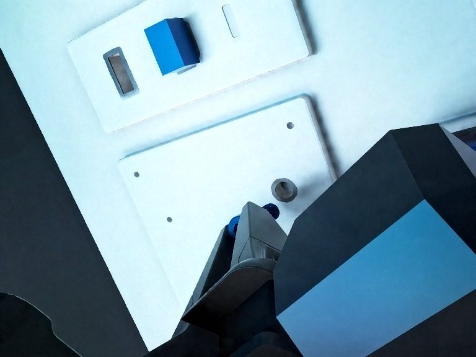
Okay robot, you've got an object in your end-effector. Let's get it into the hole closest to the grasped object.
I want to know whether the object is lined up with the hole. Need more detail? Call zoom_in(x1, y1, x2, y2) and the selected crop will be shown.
zoom_in(210, 150, 310, 250)
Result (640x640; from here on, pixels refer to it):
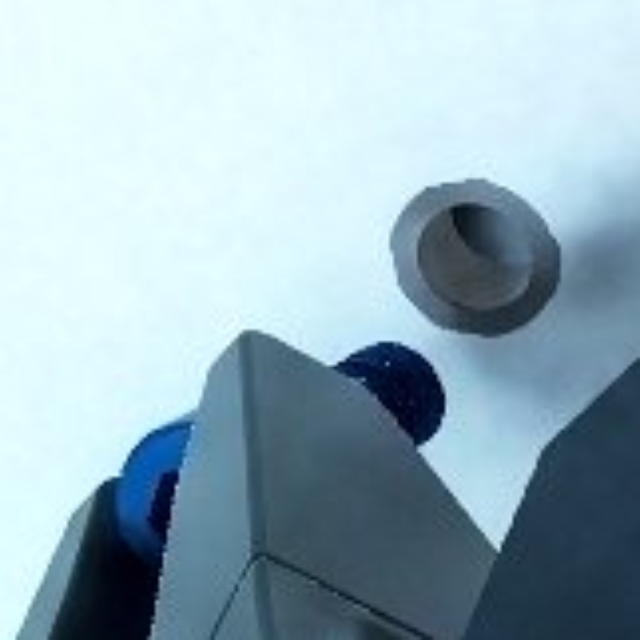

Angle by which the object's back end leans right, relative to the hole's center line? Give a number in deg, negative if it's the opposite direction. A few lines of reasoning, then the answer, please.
Leading end at (395, 394)
10 mm back along its center line: (329, 433)
If it were straight, that would be at (355, 453)
The difference has a component of 28.4 px left
At about 13.95 px/mm, that's 28.4 / 13.95 = 2.0 mm
Its back end leans asin(2.0 / 10) = 12° that way, so its leading end points right
Answer: -12

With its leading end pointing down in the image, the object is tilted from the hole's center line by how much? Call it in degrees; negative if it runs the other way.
6

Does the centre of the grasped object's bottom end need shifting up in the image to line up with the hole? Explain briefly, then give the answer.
Leading end at (395, 394), hole at (474, 258)
Gap along the axis ≈ 10.6 mm
Pushed straight in, it lands at (433, 337)
Its miss has a component of 84.1 px down in the image
Scale that way ≈ 12.18 px/mm
Offset = 84.1 / 12.18 = 6.9 mm
Answer: yes

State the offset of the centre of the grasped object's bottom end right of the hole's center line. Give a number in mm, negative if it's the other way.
-2.9

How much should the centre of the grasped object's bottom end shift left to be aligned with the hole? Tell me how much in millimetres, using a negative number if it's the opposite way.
-2.9

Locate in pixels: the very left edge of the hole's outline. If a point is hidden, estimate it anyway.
(416, 251)

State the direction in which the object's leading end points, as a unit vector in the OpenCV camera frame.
[0.52, -0.21, 0.83]
